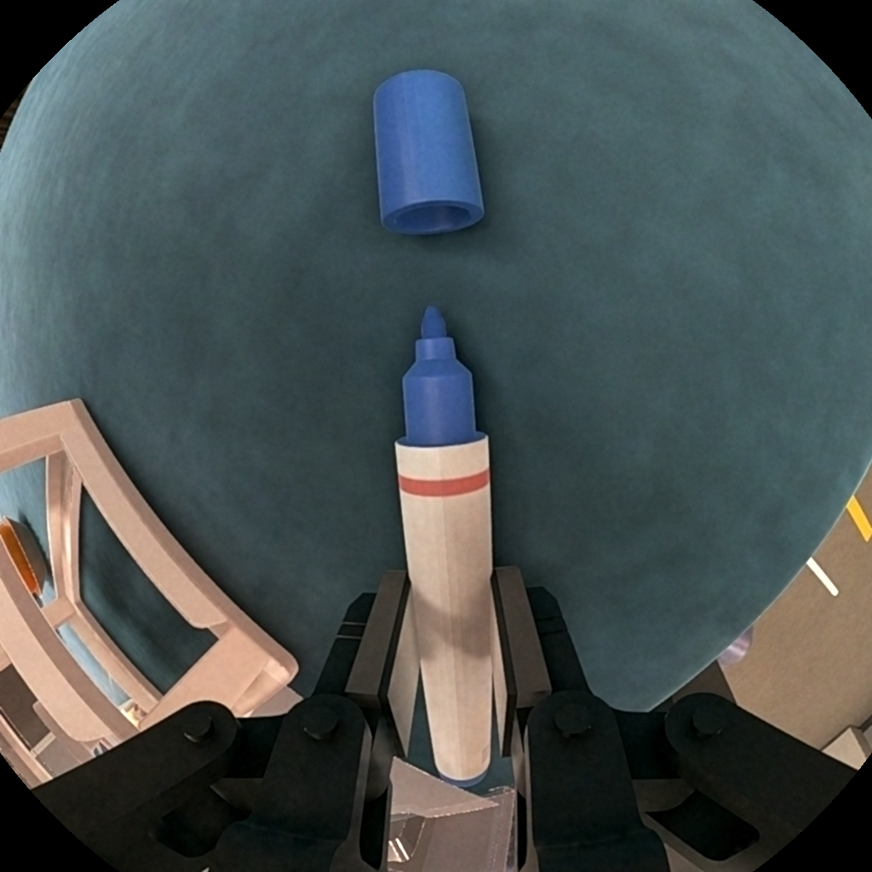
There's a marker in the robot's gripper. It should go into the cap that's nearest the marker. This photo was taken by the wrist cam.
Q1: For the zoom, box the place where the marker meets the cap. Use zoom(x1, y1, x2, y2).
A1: zoom(260, 150, 580, 470)
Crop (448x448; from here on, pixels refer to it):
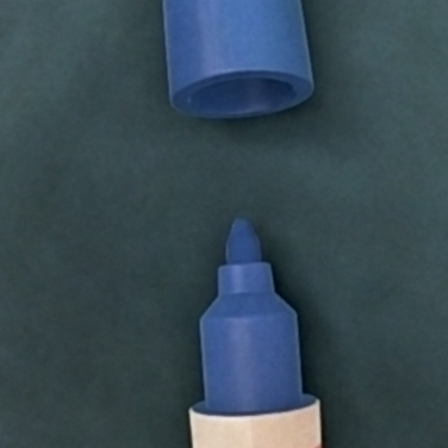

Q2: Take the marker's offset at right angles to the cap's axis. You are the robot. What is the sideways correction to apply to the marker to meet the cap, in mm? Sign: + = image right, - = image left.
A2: +1.9 mm

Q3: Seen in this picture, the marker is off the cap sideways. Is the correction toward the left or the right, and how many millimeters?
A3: Toward the right, 1.9 mm

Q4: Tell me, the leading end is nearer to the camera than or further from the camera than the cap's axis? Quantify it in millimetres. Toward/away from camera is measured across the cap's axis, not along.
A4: 3.7 mm further

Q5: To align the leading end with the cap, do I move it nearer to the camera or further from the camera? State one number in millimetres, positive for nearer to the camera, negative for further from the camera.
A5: 3.7

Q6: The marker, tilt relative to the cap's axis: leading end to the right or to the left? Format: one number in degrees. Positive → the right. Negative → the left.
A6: 1

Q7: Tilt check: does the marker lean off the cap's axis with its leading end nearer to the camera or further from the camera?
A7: Further

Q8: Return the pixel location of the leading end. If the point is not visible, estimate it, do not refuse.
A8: (240, 218)

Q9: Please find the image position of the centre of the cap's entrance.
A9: (242, 97)

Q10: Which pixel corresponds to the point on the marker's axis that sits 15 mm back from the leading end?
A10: (248, 326)

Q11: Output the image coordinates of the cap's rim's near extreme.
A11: (241, 79)

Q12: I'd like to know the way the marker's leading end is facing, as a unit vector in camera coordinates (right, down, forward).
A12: [-0.07, -0.98, -0.16]

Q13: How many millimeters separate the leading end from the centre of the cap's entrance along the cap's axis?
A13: 16.4 mm

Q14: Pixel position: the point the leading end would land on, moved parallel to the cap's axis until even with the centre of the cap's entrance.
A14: (229, 107)

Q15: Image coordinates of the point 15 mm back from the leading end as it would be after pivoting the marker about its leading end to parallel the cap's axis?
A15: (251, 326)
